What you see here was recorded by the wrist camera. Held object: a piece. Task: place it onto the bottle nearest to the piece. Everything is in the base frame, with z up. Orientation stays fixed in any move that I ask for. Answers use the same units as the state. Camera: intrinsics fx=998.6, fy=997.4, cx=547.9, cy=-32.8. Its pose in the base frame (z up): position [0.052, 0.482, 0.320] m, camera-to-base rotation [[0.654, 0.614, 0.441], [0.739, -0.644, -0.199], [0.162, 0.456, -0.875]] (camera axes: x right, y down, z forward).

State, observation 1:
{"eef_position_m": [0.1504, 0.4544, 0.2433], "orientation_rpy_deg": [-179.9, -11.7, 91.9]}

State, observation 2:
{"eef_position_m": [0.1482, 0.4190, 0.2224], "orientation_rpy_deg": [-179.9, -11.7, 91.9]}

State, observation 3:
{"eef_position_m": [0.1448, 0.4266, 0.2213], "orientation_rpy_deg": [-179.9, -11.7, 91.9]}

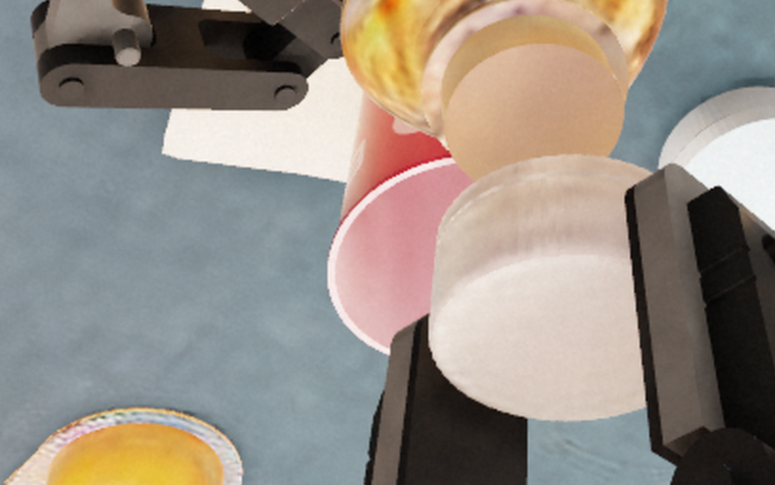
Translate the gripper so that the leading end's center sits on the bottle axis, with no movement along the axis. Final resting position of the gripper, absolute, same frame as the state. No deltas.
[0.1447, 0.4266, 0.2213]
